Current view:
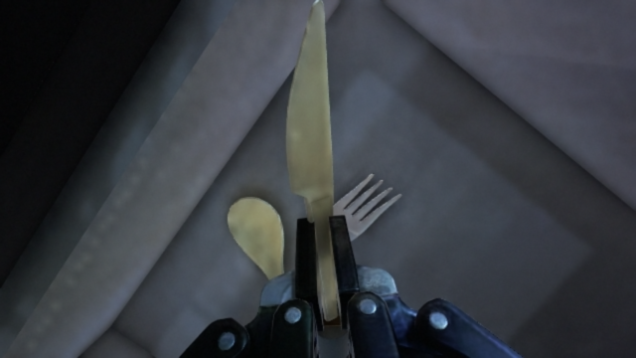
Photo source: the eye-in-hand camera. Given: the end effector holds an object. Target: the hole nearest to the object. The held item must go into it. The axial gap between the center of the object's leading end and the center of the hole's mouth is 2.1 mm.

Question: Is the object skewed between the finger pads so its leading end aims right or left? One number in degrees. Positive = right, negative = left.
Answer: 0.2
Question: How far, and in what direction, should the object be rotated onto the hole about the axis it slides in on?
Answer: 25.7 degrees clockwise
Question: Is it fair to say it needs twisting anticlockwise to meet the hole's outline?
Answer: No
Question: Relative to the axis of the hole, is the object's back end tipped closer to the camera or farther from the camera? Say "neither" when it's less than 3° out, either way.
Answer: neither
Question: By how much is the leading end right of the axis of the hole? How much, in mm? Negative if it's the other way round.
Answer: 0
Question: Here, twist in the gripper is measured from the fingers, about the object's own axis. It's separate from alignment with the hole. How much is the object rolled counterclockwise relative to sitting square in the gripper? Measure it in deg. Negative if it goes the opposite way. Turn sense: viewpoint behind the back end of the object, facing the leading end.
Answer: 22.2
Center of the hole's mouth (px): [331, 320]
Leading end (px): [331, 318]
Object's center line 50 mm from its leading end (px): [325, 257]
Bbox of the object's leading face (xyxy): [324, 313, 337, 323]
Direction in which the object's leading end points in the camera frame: [0.07, 0.81, 0.59]
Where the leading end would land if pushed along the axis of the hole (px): [331, 320]
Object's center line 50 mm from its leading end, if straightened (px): [327, 255]
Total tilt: 1.5°
